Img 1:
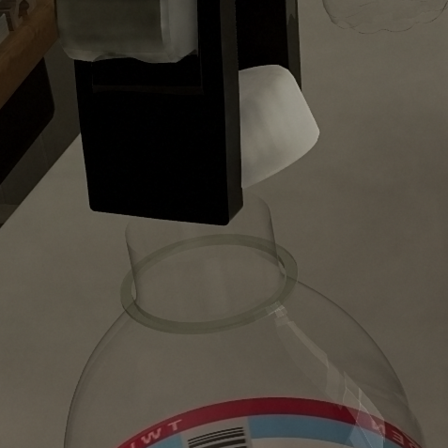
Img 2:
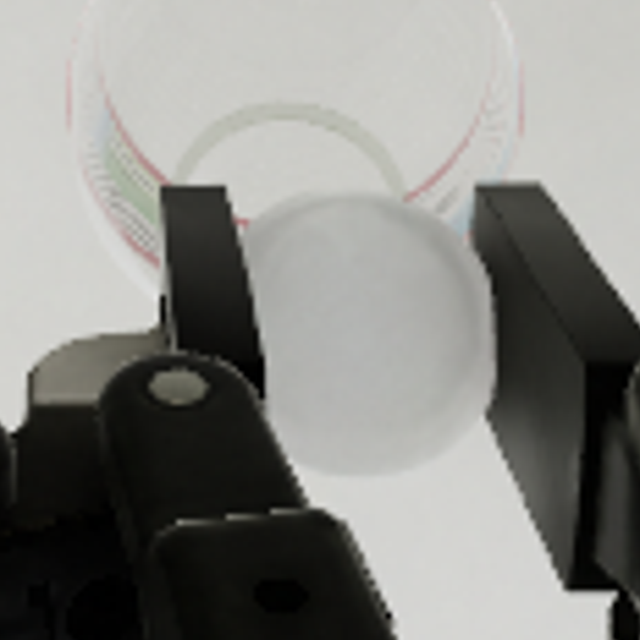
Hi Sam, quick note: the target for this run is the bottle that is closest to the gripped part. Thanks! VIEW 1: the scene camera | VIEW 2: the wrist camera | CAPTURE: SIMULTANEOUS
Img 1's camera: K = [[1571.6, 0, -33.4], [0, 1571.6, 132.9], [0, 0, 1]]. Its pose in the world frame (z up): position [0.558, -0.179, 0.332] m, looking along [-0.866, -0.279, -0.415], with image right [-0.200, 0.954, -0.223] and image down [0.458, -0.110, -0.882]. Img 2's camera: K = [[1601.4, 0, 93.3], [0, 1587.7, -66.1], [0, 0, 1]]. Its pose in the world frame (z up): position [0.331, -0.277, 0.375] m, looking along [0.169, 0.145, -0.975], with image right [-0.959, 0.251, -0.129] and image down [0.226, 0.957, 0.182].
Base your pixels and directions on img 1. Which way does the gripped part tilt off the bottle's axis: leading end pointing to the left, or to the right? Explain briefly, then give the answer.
Leading end at (233, 169)
10 mm back along its center line: (207, 111)
If it were straight, that would be at (223, 111)
The difference has a component of 15.4 px to the left
At about 6.69 px/mm, that's 15.4 / 6.69 = 2.3 mm
Its tail end leans asin(2.3 / 10) = 13° that way, so its leading end points to the right
=> Right
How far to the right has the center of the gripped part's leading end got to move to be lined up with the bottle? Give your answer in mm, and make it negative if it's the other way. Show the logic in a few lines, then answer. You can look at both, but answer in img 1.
Leading end at (233, 169), bottle at (197, 222)
Gap along the axis ≈ 6.0 mm
Pushed straight on, it lands at (239, 203)
Its miss has a component of 44.8 px to the right
Scale that way ≈ 6.56 px/mm
Offset = 44.8 / 6.56 = 6.8 mm
=> -6.8
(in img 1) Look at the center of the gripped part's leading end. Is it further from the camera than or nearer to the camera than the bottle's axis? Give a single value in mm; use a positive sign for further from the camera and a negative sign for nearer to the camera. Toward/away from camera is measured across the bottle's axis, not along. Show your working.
Img 1: leading end at (233, 169), bottle at (197, 222)
Img 2: leading end at (344, 323), bottle at (286, 255)
Let g be the gap along the axis, d the offset away from img 1's camera, and s the offset to the right in img 1
s ≈ 6.8 mm
In img 1 it looks 7.0 mm out along the axis: 0.87 g + 0.49 d - 0.01 s = 7.0
In img 2 it looks 6.2 mm across the axis (right is positive): 0.92 d + 0.4 s = 6.2
Solving: g = 6.0 mm, d = 3.8 mm
=> +3.8
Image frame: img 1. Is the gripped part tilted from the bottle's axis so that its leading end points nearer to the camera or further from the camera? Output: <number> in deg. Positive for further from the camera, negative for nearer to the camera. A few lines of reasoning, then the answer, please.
If it were straight, the gripped part would be seen about 62° from end-on
It's seen about 77° from end-on
Its tail end leans 77 - 62 = 15° further from the camera, so its leading end points nearer to the camera
=> -15
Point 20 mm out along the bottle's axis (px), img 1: (175, 106)
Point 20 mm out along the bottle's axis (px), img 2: (283, 334)
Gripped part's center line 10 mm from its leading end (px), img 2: (360, 335)
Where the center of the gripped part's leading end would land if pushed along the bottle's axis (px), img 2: (342, 300)
